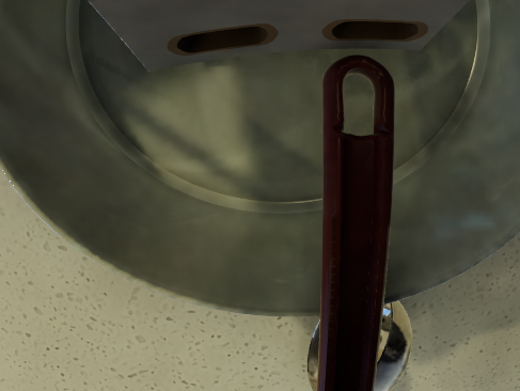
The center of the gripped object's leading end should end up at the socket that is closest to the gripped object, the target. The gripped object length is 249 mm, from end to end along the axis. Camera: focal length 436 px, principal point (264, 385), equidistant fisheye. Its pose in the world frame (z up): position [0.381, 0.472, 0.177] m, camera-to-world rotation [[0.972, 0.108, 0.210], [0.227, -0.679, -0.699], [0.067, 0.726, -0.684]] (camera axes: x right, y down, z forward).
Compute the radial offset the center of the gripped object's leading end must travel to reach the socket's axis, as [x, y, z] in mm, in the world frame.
[0.6, 5.6, 10.5]
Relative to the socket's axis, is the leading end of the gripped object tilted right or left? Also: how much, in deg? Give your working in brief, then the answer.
Leading end at (358, 55)
50 mm back along its center line: (356, 224)
If it were straight, that would be at (379, 225)
The difference has a component of 23.6 px left
At about 3.54 px/mm, that's 23.6 / 3.54 = 6.7 mm
Its rear end leans asin(6.7 / 50) = 8° that way, so its leading end points right
=> right, 8°
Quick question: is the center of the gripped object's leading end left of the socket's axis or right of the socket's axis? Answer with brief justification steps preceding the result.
Leading end at (358, 55), socket at (375, 30)
Gap along the axis ≈ 3.0 mm
Pushed straight in, it lands at (357, 46)
Its miss has a component of 21.2 px left
Scale that way ≈ 3.73 px/mm
Offset = 21.2 / 3.73 = 5.7 mm
=> left
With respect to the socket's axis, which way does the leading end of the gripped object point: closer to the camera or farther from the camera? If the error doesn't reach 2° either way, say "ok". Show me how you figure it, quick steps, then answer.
If it were straight, the gripped object would be seen about 69° from end-on
It's seen about 72° from end-on
Its rear end leans 72 - 69 = 3° farther from the camera, so its leading end points closer to the camera
=> closer
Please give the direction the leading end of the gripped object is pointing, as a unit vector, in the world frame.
[-0.19, 0.91, -0.36]
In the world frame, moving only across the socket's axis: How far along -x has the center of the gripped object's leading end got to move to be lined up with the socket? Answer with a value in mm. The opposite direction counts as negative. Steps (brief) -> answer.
Move right ≈ 5.7 mm, along [0.86, 0.43, 0.26]
Move farther from the camera ≈ -10.5 mm, along [0.41, -0.30, -0.86]
x: 5.7 × 0.86 + -10.5 × 0.41 = 0.6 mm
=> -0.6
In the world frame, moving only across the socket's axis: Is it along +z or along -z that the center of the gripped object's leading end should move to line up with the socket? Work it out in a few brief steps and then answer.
Move right ≈ 5.7 mm, along [0.86, 0.43, 0.26]
Move farther from the camera ≈ -10.5 mm, along [0.41, -0.30, -0.86]
z: 5.7 × 0.26 + -10.5 × -0.86 = 10.5 mm
=> +z
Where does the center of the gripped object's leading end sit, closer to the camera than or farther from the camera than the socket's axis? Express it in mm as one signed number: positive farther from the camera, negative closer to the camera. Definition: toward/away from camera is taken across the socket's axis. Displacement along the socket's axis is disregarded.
10.5
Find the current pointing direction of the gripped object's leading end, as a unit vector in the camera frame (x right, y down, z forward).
[0.00, -0.90, -0.43]
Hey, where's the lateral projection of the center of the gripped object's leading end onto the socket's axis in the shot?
(377, 40)
